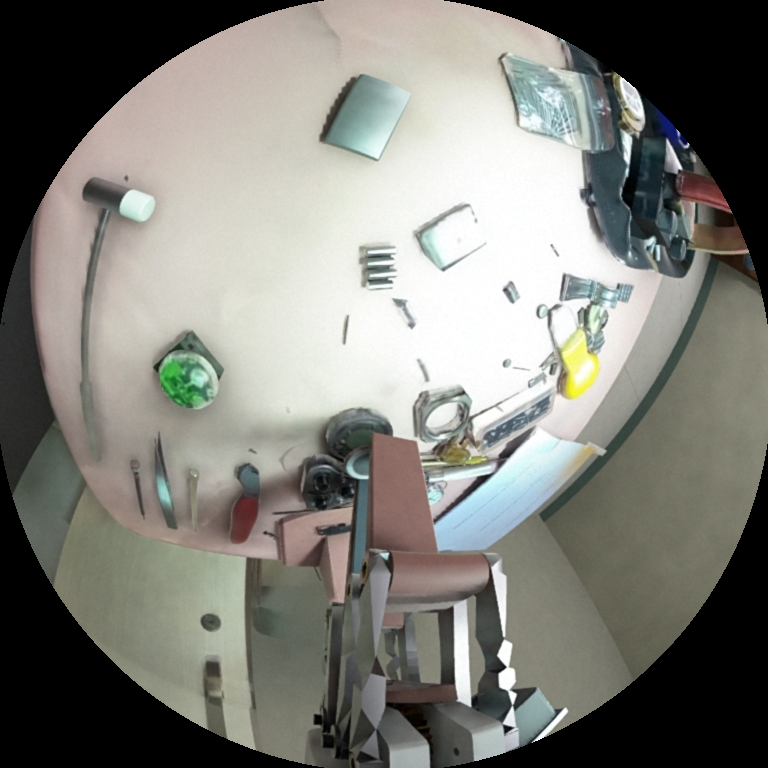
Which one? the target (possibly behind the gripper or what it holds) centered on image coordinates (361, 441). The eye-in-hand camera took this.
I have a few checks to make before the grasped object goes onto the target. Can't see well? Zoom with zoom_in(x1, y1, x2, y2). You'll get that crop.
zoom_in(300, 370, 430, 500)
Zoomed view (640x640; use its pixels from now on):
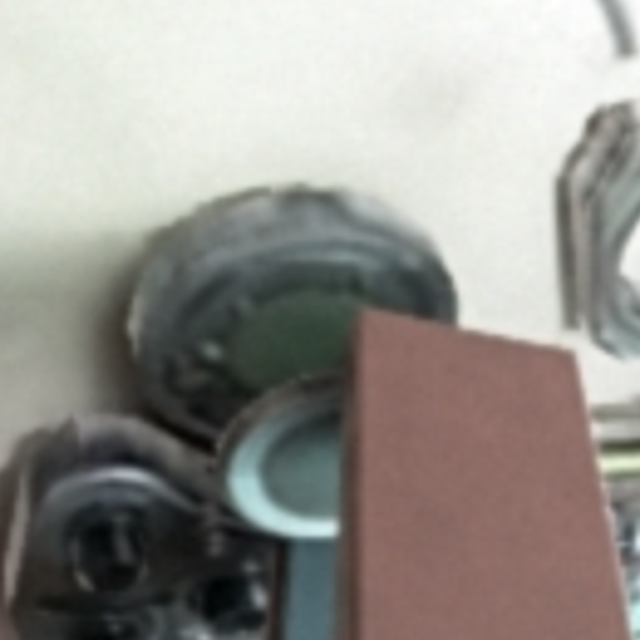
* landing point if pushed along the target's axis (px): [314, 375]
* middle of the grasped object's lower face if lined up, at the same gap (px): [324, 420]
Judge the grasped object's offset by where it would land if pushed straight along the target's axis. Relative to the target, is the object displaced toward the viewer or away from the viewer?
Away from the viewer
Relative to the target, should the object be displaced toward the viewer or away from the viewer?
Toward the viewer
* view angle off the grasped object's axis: 51 deg
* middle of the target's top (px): [303, 350]
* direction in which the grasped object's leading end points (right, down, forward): [-0.24, -0.55, 0.80]
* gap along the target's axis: 9.4 mm
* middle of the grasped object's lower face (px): [335, 445]
